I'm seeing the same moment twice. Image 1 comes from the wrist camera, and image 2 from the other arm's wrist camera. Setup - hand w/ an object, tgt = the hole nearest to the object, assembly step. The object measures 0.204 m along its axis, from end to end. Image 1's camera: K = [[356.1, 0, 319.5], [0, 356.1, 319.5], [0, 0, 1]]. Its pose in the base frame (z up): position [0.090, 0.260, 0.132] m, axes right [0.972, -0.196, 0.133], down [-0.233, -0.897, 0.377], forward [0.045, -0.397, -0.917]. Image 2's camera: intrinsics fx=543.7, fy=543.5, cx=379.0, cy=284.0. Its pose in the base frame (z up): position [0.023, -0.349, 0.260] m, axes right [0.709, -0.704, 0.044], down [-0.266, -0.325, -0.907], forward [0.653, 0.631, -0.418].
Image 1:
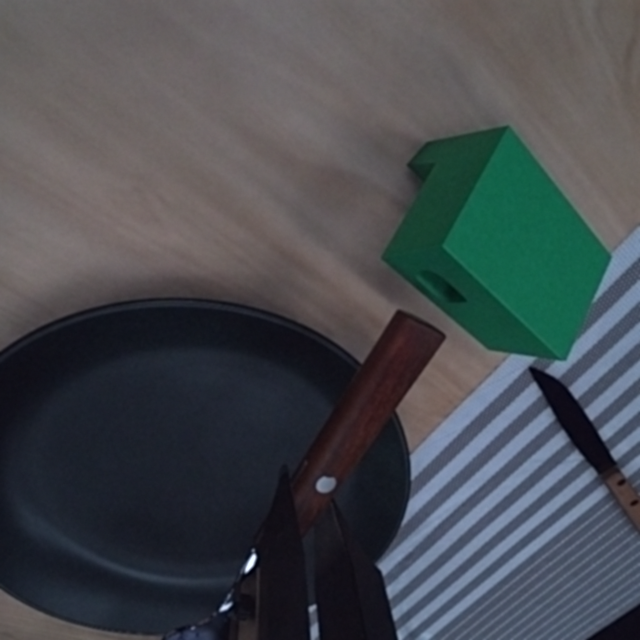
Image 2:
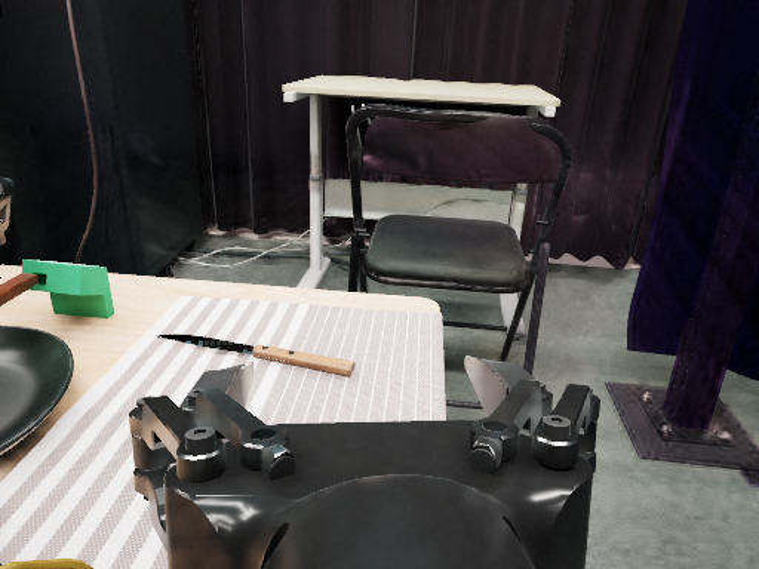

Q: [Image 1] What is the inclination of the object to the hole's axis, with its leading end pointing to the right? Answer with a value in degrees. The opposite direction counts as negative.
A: 5
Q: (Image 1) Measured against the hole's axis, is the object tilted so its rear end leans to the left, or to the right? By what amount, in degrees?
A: left, 5 degrees
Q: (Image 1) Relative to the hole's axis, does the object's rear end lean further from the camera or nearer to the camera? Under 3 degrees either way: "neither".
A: further
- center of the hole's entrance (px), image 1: [438, 287]
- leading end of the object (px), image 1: [422, 319]
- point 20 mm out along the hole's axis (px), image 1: [409, 341]
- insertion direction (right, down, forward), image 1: [0.51, -0.84, 0.18]
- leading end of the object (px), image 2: [29, 278]
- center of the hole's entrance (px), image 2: [37, 278]
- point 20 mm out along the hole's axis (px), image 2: [23, 278]
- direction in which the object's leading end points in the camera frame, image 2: [-0.03, -0.34, 0.94]
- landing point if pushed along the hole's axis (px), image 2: [37, 278]
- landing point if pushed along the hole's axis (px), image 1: [439, 286]
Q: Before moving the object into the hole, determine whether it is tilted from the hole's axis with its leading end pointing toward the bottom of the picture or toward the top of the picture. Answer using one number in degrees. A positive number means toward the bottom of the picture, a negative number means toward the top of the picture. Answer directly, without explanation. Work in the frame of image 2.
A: -20
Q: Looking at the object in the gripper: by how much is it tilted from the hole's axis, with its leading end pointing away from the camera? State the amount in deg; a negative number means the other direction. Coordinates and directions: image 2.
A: 6
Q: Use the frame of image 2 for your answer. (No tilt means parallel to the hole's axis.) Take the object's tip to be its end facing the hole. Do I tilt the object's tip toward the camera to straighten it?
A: Yes.
